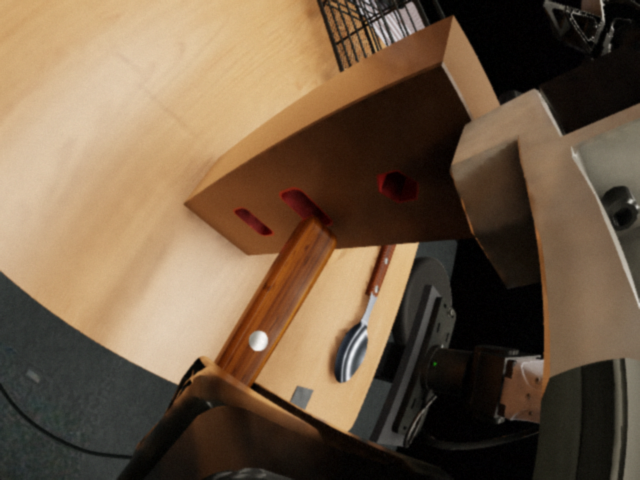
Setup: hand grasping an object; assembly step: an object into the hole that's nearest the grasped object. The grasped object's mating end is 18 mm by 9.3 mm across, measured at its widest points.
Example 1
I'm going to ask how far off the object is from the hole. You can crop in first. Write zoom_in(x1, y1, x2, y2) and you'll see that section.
zoom_in(170, 140, 400, 370)
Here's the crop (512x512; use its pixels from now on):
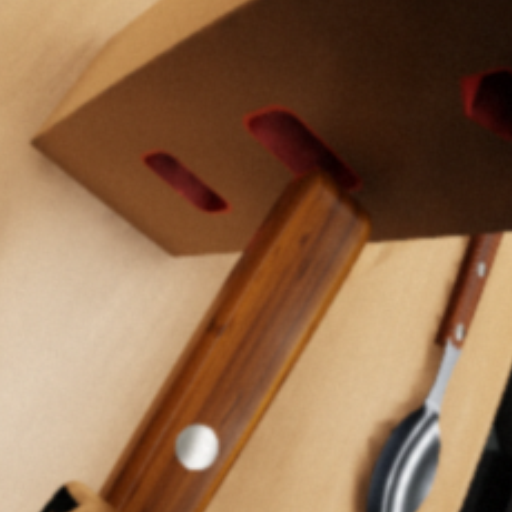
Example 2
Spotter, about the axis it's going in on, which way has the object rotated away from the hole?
Counterclockwise
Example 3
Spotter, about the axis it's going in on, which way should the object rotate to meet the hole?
Clockwise
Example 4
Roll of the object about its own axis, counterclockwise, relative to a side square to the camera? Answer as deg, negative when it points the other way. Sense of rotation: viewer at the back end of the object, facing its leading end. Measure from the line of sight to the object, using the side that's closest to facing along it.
-21.1
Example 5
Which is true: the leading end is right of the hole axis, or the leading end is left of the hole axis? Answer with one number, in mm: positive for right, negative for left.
+10
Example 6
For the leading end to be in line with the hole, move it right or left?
Left
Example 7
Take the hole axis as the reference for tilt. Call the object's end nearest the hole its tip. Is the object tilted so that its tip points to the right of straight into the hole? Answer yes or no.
yes
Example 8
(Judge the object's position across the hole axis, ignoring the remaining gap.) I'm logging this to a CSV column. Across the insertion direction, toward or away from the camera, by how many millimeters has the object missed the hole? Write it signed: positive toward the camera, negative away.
-2
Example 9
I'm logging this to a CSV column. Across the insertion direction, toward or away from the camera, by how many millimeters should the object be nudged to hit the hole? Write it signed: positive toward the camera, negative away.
2
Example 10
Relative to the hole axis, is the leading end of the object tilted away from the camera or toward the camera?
Away
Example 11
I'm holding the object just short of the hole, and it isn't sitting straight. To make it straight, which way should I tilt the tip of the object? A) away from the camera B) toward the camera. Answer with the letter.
B
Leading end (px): [340, 191]
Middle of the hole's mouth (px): [302, 153]
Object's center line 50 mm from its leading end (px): [204, 416]
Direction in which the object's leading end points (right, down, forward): [0.45, -0.75, 0.49]
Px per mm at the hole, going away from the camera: 2.6
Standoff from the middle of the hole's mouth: 3 mm
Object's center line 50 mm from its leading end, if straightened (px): [222, 428]
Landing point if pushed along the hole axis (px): [345, 181]
